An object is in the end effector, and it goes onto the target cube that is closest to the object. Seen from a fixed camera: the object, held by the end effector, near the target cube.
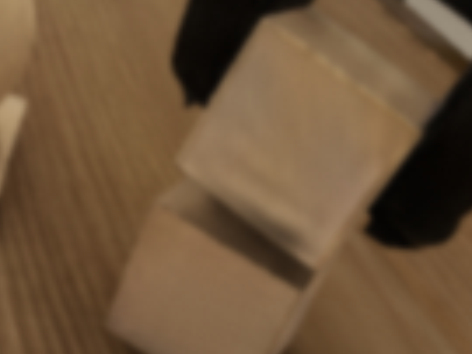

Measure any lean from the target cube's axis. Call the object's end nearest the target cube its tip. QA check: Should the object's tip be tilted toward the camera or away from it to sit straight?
The tip should be tilted 3° away from the camera.

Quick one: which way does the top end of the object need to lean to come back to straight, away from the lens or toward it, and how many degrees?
Toward the lens, 3°

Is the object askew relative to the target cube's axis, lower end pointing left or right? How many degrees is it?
6 degrees left

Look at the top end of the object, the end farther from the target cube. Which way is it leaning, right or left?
Right

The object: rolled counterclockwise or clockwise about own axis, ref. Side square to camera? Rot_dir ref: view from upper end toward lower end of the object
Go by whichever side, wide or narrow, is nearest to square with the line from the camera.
Clockwise

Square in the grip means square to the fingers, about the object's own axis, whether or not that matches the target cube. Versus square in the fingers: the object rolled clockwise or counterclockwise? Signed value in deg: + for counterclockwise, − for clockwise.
-2

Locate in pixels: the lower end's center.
(270, 193)

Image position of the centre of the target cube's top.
(258, 215)

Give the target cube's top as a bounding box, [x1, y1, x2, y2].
[152, 152, 350, 293]

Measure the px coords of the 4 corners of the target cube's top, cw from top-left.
(152, 199), (222, 152), (350, 230), (303, 293)

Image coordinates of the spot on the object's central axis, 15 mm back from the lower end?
(315, 125)

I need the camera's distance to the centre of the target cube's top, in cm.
14.4 cm

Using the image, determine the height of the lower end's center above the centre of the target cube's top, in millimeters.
5.4

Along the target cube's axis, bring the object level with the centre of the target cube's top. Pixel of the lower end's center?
(258, 217)
